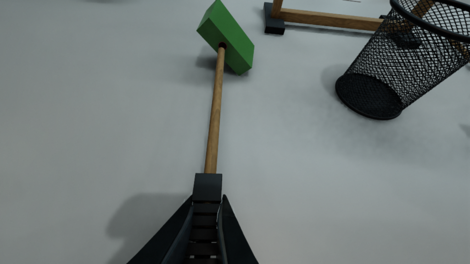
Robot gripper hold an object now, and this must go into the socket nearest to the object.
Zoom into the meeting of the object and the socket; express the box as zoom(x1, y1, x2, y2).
zoom(170, 0, 270, 100)
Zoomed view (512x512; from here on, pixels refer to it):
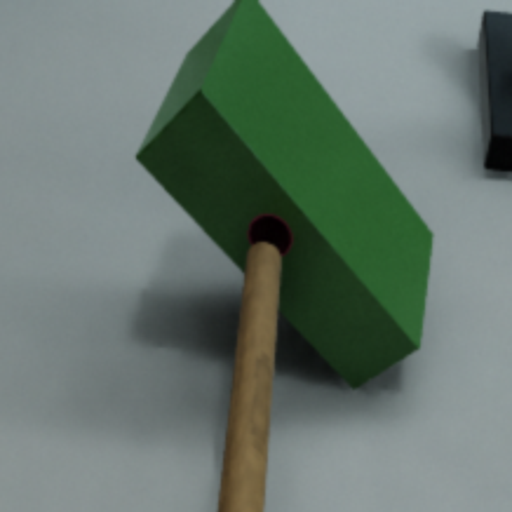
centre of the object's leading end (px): x=264, y=256
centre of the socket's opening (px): x=270, y=236
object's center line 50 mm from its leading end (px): x=251, y=390
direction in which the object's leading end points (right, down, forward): [0.00, -0.81, 0.59]
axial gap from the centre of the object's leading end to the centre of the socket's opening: 3.5 mm
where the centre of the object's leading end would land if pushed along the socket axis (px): x=266, y=248
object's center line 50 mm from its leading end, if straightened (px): x=221, y=398
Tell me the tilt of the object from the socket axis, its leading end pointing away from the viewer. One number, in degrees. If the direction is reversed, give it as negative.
5
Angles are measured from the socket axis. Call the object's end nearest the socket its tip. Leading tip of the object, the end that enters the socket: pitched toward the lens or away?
Away
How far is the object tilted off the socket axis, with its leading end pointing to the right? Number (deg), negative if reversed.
-6
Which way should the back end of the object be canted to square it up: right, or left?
It should be canted left.
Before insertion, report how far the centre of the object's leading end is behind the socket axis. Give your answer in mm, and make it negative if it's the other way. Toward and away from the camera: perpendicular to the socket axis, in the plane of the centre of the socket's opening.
2.9
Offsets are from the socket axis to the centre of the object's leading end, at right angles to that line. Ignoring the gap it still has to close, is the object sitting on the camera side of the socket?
No
